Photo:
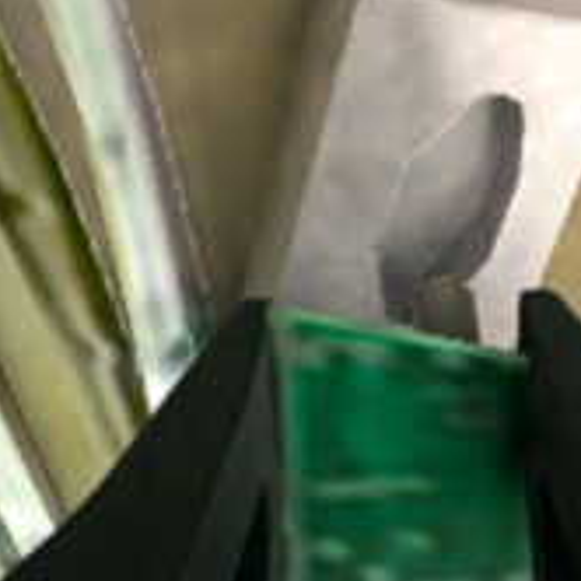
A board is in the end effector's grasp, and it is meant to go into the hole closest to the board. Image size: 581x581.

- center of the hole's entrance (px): [445, 215]
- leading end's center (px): [397, 385]
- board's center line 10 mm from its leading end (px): [408, 474]
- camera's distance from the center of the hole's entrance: 12.7 cm
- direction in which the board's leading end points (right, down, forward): [-0.08, -0.50, 0.86]
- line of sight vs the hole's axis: 41.9 degrees
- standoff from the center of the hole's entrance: 13.8 mm
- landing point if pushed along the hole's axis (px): [384, 281]
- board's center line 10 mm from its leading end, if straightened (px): [409, 475]

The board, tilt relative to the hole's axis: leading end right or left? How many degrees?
0.5 degrees right

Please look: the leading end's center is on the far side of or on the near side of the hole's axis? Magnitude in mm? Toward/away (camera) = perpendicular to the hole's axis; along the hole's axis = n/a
7.5 mm to the far side

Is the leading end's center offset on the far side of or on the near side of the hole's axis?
far side

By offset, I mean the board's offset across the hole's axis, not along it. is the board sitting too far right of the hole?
no

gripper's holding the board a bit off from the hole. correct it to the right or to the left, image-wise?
to the right

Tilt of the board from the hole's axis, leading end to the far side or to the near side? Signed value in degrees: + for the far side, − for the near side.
0.7

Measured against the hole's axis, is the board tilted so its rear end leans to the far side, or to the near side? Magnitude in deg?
0.7 degrees to the near side
